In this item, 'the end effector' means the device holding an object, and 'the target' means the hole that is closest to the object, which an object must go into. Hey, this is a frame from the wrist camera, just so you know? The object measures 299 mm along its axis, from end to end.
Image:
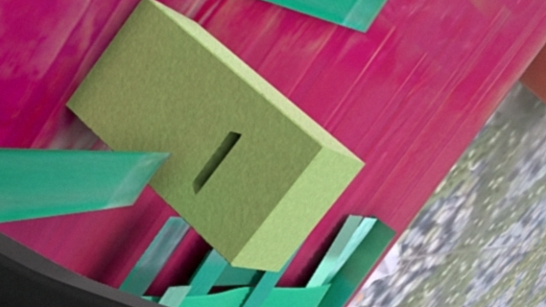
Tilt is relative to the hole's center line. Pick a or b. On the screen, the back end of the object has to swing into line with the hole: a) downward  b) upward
b
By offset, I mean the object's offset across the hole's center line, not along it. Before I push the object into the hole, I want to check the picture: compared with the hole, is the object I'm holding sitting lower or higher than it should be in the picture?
lower
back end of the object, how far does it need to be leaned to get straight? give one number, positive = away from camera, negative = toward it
+14°
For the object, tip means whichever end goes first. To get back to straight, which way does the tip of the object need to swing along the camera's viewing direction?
Toward the camera
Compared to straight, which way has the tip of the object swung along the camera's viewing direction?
Away from the camera
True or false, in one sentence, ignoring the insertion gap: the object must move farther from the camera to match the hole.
False, it must not move farther from the camera.
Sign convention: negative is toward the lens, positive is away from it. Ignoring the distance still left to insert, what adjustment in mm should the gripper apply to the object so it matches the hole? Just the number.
-13
